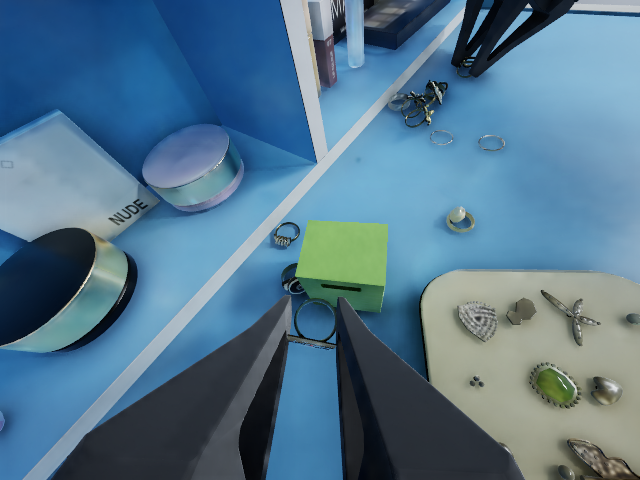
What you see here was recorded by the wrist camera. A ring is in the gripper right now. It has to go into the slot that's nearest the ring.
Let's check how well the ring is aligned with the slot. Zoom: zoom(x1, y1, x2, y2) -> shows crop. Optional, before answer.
zoom(250, 230, 380, 360)
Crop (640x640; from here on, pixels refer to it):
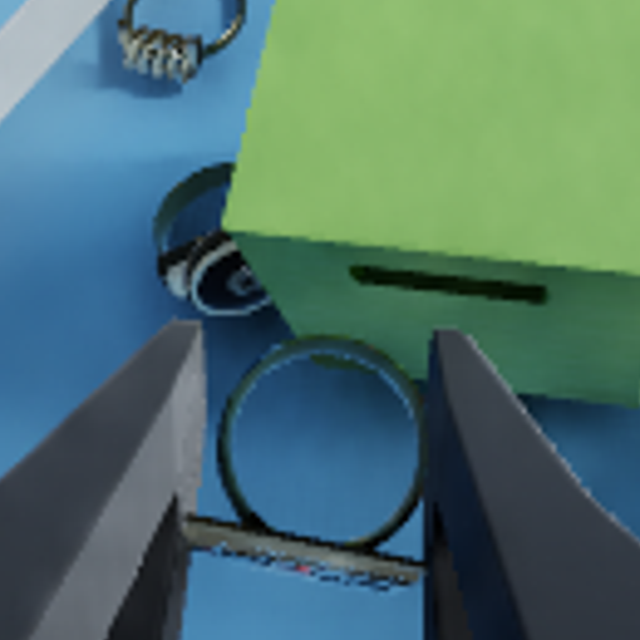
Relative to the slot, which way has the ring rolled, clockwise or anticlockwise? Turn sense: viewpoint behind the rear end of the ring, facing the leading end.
Clockwise
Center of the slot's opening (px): (447, 284)
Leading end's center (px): (344, 338)
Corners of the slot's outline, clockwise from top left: (345, 263), (549, 286), (550, 305), (354, 282)
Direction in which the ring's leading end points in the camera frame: [0.18, -0.86, 0.48]
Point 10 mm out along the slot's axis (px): (434, 381)
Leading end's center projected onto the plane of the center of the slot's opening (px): (360, 248)
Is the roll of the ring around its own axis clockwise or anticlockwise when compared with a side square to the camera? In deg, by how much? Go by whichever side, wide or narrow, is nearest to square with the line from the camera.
Clockwise, 1.1°
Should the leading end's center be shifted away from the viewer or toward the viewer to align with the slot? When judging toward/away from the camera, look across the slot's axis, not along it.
Away
